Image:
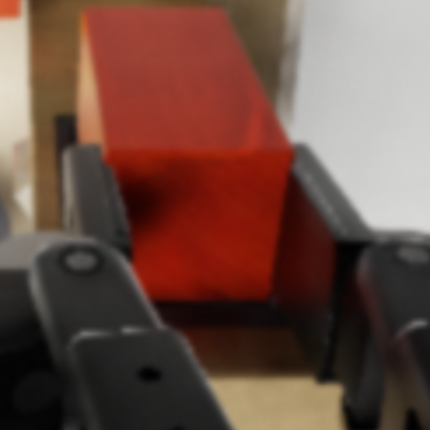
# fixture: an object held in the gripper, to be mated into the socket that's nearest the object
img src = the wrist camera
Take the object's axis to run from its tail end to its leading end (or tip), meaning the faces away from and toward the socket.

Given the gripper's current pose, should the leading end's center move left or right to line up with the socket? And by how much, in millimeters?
0.7 mm left

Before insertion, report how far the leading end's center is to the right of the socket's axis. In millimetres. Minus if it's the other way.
+0.7

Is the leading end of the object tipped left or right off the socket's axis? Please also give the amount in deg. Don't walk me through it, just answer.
1° left

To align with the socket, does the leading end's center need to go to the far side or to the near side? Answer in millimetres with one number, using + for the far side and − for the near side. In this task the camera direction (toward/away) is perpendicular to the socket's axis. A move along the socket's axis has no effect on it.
+1.8

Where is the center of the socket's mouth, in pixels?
[158, 203]

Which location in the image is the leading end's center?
[162, 206]

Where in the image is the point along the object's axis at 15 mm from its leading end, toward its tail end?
[168, 136]

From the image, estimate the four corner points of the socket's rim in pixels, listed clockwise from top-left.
[67, 125], [215, 123], [277, 306], [83, 308]

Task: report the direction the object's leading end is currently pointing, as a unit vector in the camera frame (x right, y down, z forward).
[0.00, 0.88, 0.48]

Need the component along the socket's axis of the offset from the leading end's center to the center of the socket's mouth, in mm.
0.7

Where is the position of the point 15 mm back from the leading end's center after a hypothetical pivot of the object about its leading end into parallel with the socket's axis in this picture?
[166, 137]

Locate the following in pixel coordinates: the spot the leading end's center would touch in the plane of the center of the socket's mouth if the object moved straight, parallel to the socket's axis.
[161, 209]

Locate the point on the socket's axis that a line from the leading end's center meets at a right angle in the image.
[158, 200]
